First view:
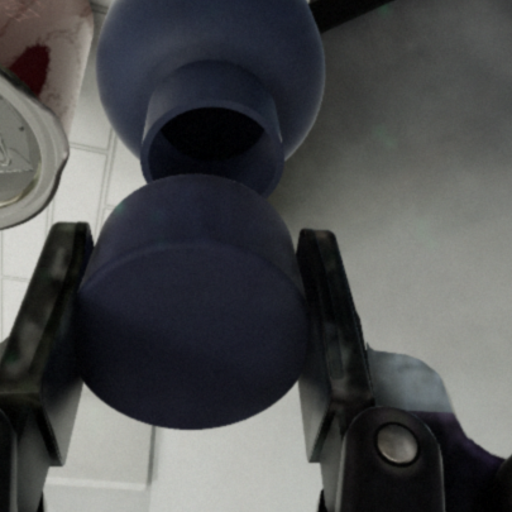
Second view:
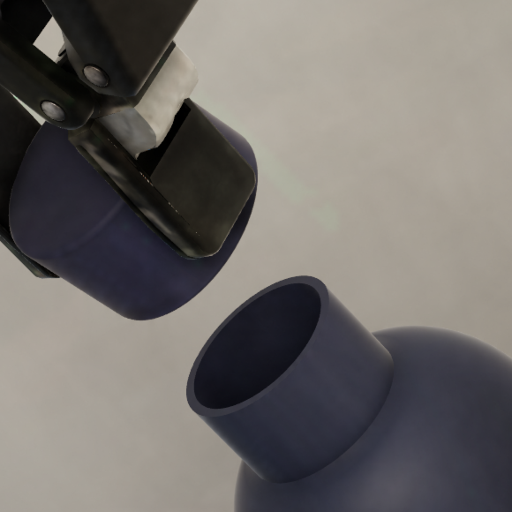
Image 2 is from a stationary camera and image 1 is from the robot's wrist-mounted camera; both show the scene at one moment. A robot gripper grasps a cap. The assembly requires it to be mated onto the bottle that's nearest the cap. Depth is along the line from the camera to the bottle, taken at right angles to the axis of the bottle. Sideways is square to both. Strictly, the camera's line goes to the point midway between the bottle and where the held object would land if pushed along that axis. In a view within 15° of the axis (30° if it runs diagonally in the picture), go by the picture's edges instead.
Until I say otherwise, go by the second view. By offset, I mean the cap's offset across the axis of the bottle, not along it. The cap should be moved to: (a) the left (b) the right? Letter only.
a
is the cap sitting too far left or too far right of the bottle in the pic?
too far right
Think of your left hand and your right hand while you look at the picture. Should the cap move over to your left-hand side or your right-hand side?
It should move over to the left-hand side.
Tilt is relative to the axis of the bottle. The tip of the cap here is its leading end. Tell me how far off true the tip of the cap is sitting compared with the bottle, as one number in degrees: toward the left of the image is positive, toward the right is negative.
-10.5°
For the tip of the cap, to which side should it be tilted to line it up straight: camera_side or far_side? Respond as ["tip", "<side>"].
["tip", "camera_side"]
